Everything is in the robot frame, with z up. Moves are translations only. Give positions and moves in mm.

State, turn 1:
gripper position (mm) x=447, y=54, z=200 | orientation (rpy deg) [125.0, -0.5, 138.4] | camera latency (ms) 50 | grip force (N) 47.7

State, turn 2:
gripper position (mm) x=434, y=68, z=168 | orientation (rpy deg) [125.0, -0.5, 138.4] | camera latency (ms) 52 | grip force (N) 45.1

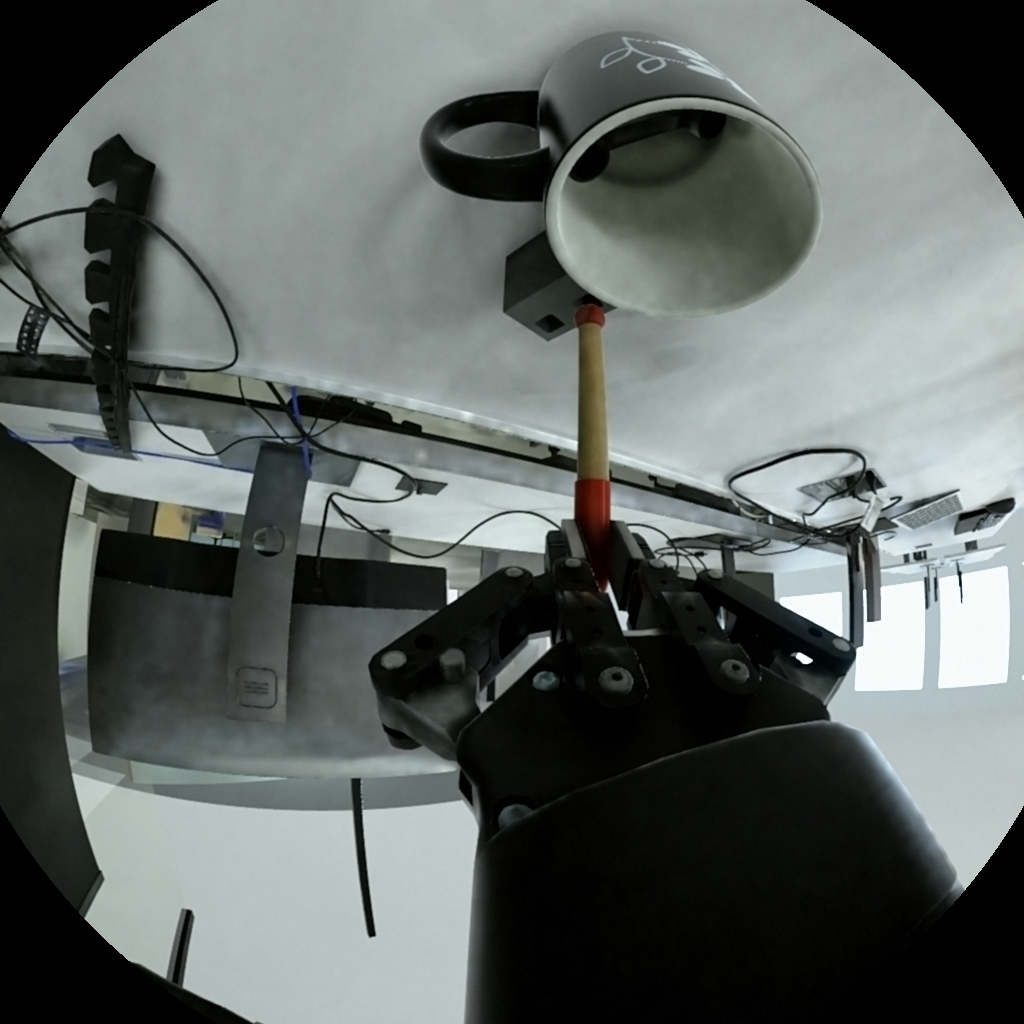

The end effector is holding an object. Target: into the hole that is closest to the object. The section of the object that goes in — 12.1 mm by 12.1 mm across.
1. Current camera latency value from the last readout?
52 ms

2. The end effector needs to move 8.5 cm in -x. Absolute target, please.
x=349, y=68, z=168
